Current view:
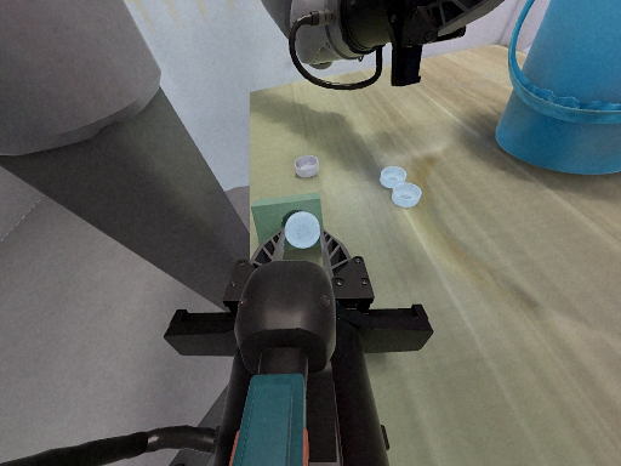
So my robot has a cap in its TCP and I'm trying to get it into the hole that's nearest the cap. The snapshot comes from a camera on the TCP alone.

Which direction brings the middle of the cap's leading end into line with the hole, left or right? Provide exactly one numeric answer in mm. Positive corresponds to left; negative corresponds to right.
5
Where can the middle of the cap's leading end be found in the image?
(302, 228)
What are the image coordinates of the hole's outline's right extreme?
(314, 227)
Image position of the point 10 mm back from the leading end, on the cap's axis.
(302, 231)
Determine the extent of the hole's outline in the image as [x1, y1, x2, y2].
[281, 209, 314, 241]
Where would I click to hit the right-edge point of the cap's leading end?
(319, 229)
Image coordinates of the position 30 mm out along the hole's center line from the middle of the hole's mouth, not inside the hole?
(296, 238)
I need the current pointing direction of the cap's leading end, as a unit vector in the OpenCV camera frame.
[0.00, -0.31, 0.95]
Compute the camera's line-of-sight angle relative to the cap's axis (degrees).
17°
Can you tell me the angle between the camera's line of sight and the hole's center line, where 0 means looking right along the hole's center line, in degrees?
20°
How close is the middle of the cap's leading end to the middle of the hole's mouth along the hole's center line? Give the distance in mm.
Unclear at this size: probably 0 to 20 mm. A closer look would help.
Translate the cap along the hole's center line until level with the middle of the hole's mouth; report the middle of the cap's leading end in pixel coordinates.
(302, 226)
